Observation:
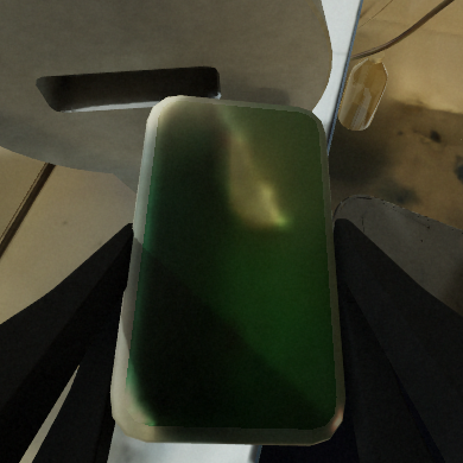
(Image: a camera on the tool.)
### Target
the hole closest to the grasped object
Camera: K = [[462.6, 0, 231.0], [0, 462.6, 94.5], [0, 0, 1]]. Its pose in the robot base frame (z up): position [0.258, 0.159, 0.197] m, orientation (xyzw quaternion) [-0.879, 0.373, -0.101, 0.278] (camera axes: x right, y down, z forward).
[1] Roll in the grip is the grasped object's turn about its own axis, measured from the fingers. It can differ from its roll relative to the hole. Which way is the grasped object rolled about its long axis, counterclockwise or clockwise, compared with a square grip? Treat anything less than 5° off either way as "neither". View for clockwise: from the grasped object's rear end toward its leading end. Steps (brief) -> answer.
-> Across its leading end, its midline runs from (163, 102) to (307, 116)
Square in the fingers, that would run from (164, 107) to (309, 111)
So it's rolled about 9° clockwise
Final answer: Clockwise

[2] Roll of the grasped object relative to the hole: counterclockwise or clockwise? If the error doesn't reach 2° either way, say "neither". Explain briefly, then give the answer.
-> Across its leading end, its midline runs from (163, 102) to (307, 116)
Matched to the hole, that would run from (164, 108) to (309, 110)
So it's rolled about 10° clockwise
Final answer: Clockwise

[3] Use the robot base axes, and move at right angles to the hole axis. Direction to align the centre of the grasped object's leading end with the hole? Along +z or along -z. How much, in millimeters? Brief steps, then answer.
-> Move right ≈ -29.8 mm, along [0.74, -0.66, -0.11]
Move to the far side ≈ 2.9 mm, along [-0.08, 0.08, -0.99]
z: -29.8 × -0.11 + 2.9 × -0.99 = 0.4 mm
Final answer: +z, 0.4 mm

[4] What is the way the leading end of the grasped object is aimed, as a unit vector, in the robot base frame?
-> [0.73, 0.67, 0.09]

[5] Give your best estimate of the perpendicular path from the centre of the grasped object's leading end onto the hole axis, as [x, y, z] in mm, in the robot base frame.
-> [-22.3, 20.0, 0.6]

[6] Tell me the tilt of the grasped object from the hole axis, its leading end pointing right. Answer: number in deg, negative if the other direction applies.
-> 5

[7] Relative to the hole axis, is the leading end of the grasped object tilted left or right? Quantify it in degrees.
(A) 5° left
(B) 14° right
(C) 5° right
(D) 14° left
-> C

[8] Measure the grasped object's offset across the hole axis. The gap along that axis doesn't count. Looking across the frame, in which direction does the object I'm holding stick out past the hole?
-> To the right.

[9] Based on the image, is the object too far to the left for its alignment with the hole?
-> No

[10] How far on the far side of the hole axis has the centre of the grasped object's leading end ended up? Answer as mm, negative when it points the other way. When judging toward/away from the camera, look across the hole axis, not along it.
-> -2.9
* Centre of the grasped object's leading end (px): (236, 109)
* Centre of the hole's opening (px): (131, 90)
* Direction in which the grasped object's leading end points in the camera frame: [0.03, -0.87, 0.49]
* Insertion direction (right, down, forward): [-0.06, -0.82, 0.57]
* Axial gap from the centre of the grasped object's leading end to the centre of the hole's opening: 8.6 mm
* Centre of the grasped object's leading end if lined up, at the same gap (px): (129, 115)
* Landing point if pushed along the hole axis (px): (234, 84)
